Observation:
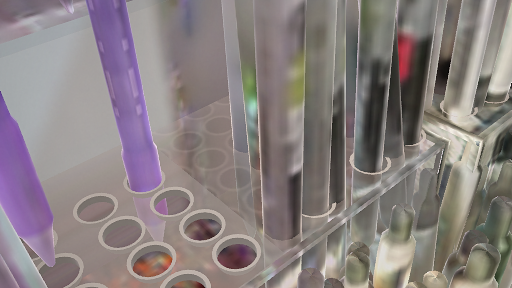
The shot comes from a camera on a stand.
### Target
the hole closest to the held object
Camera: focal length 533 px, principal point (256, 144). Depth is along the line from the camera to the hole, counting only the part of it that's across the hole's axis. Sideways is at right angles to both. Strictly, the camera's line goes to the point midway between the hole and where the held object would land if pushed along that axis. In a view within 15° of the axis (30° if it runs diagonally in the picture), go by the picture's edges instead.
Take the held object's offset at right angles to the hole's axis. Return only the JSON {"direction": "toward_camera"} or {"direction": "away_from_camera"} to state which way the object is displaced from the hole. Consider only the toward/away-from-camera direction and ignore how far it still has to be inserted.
{"direction": "away_from_camera"}
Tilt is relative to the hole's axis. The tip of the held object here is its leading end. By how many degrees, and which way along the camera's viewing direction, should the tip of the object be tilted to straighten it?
6° away from the camera
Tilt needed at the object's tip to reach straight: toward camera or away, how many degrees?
Away, 6°
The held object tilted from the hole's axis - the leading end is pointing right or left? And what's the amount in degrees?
right, 1°
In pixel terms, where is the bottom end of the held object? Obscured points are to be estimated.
(52, 266)
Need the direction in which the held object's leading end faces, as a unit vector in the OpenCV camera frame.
[0.11, 0.84, 0.53]
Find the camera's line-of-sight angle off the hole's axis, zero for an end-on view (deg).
44°
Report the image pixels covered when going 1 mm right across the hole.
4.0
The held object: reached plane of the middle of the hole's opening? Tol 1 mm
yes
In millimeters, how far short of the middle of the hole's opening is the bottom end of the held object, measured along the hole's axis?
0.7 mm
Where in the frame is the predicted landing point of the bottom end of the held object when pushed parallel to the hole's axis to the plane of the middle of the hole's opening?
(53, 268)
